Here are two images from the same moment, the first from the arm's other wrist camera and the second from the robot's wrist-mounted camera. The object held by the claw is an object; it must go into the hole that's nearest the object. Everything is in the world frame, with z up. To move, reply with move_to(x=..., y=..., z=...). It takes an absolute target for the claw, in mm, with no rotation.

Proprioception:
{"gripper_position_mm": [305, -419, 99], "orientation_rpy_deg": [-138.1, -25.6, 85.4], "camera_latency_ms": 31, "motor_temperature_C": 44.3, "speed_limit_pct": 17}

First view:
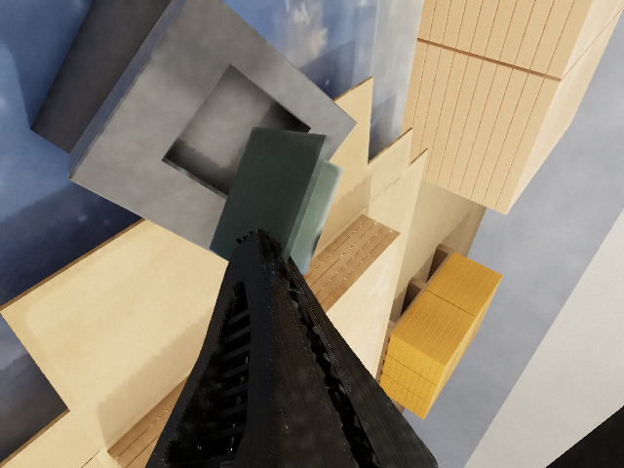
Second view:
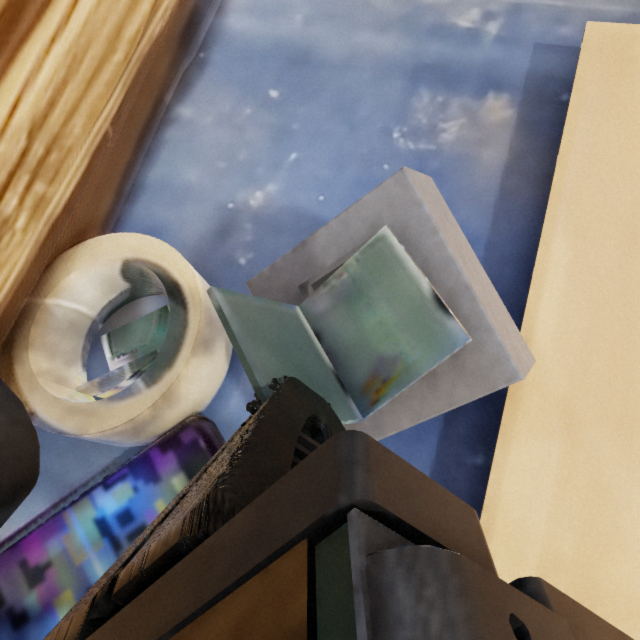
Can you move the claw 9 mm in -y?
move_to(x=305, y=-428, z=99)
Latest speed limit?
17%
